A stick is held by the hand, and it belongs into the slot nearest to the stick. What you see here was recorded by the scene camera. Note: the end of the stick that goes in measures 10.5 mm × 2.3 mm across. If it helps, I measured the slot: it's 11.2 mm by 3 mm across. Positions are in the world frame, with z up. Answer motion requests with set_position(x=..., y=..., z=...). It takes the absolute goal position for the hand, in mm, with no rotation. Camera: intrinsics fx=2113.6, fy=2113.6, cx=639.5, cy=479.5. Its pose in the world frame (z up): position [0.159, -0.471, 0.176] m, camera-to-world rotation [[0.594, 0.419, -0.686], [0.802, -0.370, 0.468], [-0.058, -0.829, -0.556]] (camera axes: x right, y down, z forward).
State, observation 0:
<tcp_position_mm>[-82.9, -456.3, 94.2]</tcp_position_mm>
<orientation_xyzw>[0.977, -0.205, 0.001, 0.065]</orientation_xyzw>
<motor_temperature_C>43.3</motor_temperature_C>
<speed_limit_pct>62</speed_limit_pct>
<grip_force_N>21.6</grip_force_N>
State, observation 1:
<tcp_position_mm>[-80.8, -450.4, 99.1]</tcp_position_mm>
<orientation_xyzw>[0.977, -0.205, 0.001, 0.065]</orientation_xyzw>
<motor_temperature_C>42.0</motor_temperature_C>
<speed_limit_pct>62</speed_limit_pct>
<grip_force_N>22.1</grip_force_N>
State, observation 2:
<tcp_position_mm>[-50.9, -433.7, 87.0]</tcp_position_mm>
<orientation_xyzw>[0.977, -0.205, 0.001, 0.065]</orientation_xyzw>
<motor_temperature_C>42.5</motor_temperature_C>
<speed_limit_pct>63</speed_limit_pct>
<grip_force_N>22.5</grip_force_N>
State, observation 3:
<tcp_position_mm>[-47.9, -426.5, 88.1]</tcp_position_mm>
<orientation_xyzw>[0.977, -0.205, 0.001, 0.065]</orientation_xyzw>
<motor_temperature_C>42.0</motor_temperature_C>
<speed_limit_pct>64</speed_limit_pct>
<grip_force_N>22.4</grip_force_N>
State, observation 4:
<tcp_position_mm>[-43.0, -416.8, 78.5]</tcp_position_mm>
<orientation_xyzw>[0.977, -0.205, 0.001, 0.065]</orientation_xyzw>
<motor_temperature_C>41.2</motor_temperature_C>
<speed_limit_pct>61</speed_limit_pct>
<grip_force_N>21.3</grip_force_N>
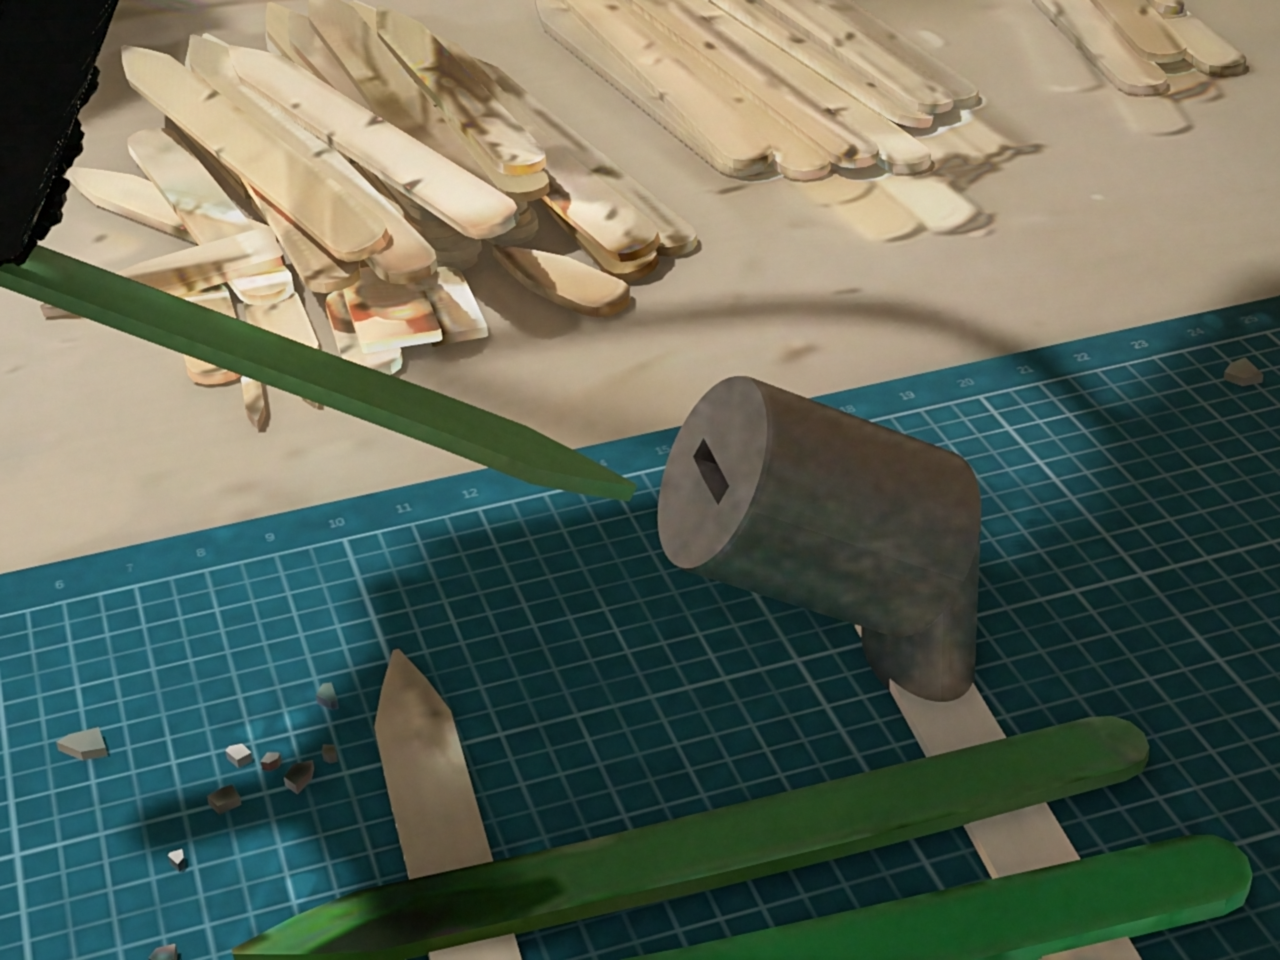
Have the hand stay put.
set_position(x=-43.0, y=-416.8, z=78.5)
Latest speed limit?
61%
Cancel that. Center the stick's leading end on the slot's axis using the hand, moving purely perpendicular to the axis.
set_position(x=-38.2, y=-414.5, z=84.9)
